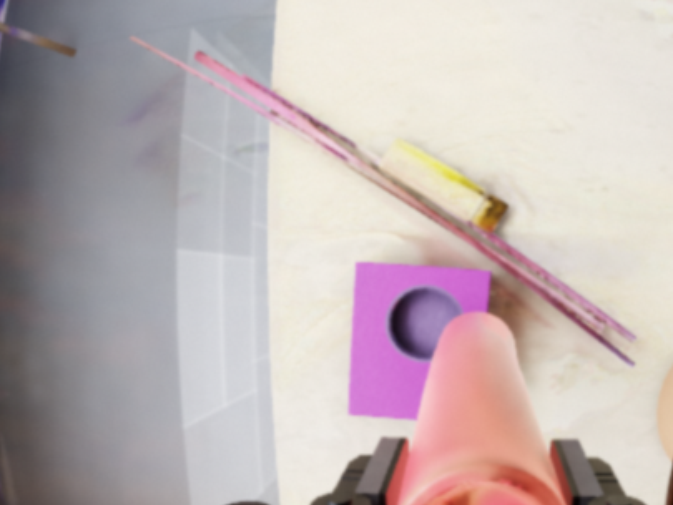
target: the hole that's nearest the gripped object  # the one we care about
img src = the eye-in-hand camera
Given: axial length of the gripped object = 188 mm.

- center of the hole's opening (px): (425, 324)
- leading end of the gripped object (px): (476, 348)
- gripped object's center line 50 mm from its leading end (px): (478, 373)
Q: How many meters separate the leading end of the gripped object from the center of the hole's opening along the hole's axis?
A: Hard to tell when looking along the axis: roughly 0.0170 to 0.0500 m. A look from the side would settle it.
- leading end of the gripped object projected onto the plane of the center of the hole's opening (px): (476, 343)
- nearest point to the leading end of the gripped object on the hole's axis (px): (421, 327)
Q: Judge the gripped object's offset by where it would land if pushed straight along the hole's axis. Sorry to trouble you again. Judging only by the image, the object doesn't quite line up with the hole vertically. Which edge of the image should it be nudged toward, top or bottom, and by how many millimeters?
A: Top, 10.1 mm
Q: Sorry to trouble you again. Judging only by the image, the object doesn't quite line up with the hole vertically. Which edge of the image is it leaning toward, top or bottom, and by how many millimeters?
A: Bottom, 10.1 mm
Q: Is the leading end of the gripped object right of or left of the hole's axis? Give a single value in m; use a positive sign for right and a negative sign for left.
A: 0.0268
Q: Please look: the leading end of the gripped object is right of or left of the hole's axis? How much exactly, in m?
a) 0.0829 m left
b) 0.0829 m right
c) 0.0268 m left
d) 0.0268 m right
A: d
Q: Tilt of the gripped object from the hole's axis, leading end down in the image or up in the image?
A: up
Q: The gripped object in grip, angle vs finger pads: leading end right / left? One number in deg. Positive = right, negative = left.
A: -1
